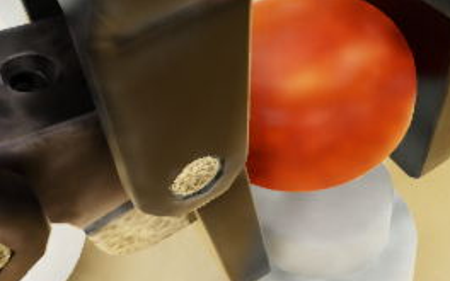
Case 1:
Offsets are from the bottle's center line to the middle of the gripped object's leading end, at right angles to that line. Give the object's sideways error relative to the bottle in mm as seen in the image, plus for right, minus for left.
-2.1 mm

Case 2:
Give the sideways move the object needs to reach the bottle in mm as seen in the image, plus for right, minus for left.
+2.1 mm

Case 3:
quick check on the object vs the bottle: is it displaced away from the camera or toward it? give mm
away from the camera, 4.7 mm

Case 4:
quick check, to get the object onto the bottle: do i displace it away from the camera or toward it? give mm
toward the camera, 4.7 mm

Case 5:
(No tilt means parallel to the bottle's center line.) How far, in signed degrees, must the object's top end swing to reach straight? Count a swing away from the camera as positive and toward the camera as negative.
+9.7°

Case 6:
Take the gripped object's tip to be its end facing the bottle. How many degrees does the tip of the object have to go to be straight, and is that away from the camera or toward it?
9.7°, toward the camera

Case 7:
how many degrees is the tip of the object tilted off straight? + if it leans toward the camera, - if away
-9.7°
